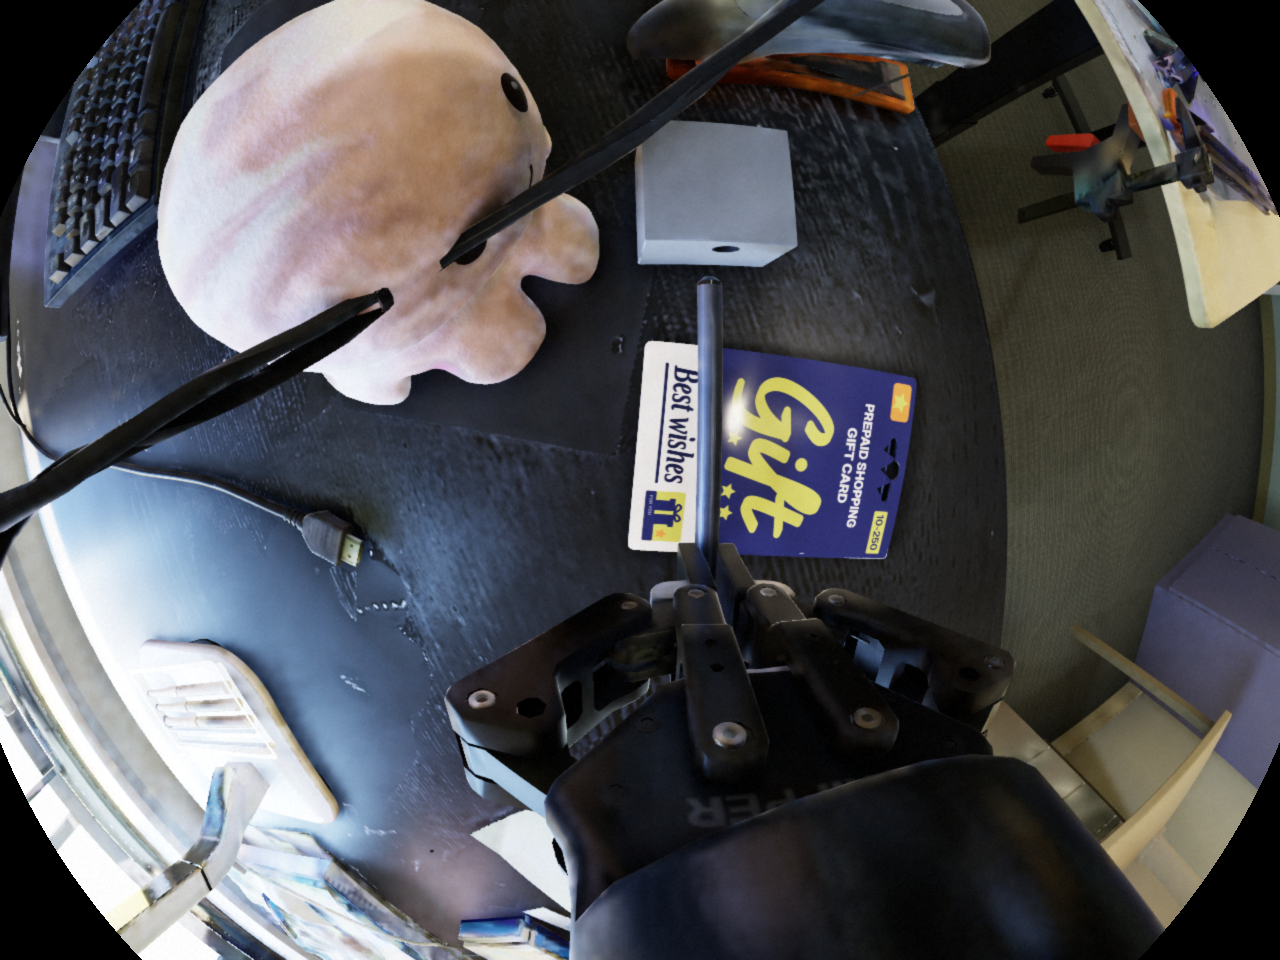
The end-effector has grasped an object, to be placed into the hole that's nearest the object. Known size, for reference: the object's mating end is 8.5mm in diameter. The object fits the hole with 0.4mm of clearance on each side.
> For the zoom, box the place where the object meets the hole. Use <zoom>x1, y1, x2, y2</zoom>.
<zoom>630, 180, 810, 360</zoom>
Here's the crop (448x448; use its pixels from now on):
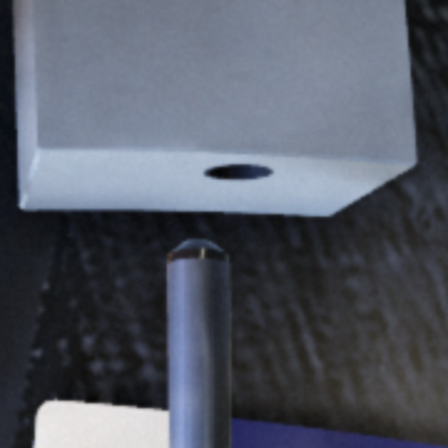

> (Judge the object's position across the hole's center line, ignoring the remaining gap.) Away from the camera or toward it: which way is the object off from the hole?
toward

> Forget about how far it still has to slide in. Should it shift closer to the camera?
No
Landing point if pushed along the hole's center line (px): [194, 147]
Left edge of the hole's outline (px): [207, 172]
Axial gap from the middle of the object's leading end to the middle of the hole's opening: 13.2 mm
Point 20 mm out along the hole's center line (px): [243, 301]
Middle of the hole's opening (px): [238, 172]
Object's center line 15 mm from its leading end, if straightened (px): [201, 347]

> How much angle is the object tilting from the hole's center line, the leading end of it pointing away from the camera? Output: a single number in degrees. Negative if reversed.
5

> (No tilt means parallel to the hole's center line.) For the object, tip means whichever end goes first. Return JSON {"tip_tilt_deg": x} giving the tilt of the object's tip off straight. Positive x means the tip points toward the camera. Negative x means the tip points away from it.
{"tip_tilt_deg": -5}
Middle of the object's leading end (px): [197, 239]
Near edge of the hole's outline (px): [238, 165]

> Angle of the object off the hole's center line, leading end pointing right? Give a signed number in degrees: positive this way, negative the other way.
1
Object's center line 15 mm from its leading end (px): [199, 346]
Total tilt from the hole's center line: 5 deg
